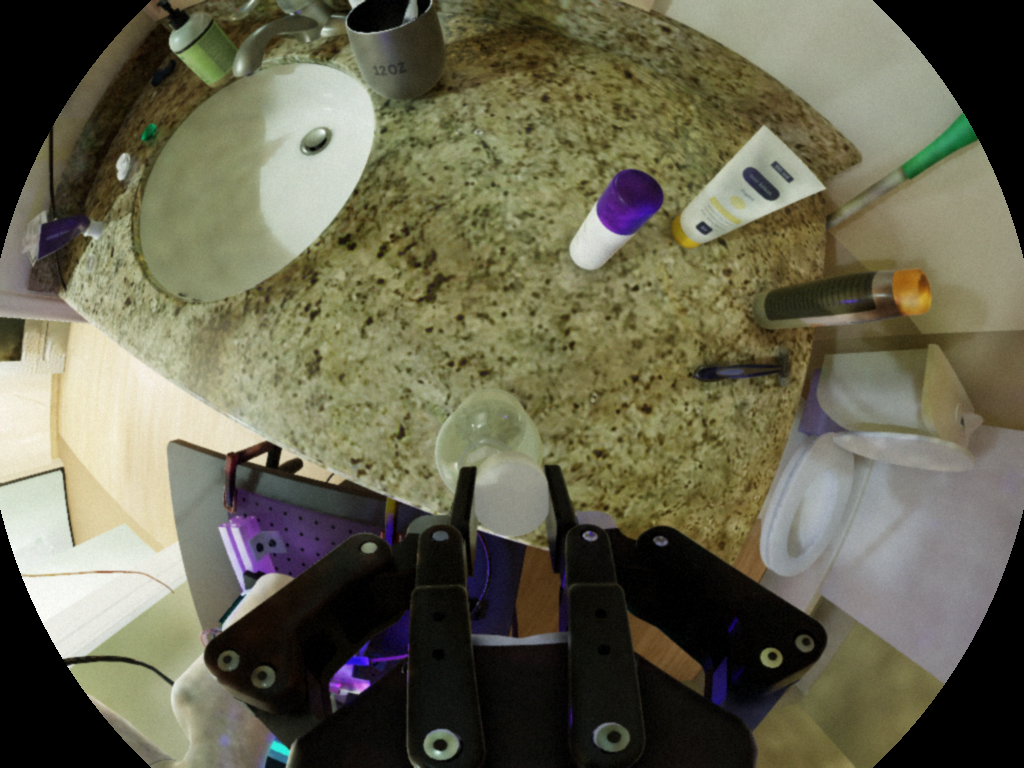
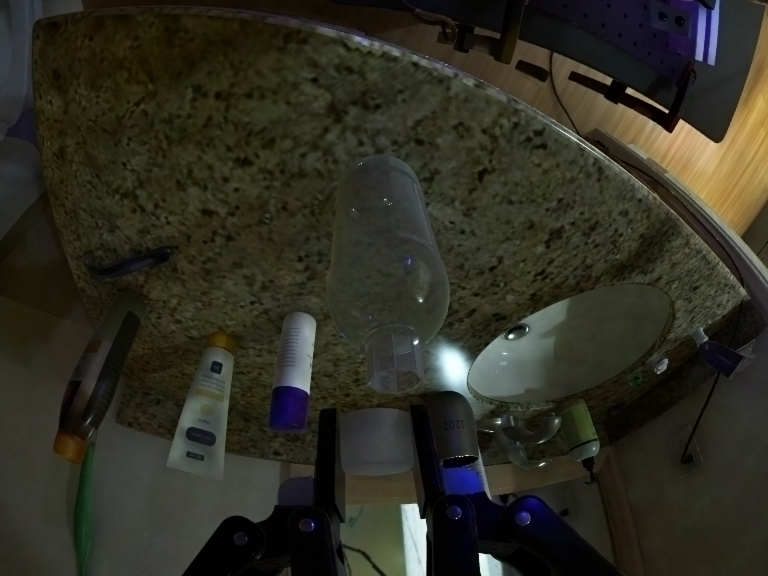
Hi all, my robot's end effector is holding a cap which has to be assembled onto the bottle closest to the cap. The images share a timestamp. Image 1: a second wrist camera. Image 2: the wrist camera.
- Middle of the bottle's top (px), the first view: (487, 479)
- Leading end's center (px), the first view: (510, 485)
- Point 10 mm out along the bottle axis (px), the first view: (486, 486)
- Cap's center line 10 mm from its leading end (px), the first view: (511, 494)
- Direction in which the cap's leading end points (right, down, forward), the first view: [-0.05, -0.02, 1.00]
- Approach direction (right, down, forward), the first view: [-0.04, -0.05, 1.00]
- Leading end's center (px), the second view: (375, 421)
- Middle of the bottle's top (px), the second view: (396, 381)
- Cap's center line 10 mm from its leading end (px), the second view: (376, 445)
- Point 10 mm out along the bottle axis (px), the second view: (398, 404)
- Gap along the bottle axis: 15.4 mm
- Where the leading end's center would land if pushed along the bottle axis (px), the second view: (373, 385)
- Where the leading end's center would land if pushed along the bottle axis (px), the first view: (508, 474)
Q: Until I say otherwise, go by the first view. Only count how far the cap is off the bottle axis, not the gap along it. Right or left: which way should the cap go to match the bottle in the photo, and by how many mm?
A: Left, 9.3 mm
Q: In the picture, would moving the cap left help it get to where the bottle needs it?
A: Yes
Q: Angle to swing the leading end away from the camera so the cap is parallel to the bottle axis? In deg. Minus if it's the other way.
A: -2
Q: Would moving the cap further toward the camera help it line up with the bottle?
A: No
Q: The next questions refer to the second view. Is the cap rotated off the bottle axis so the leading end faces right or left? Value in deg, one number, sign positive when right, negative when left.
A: 0
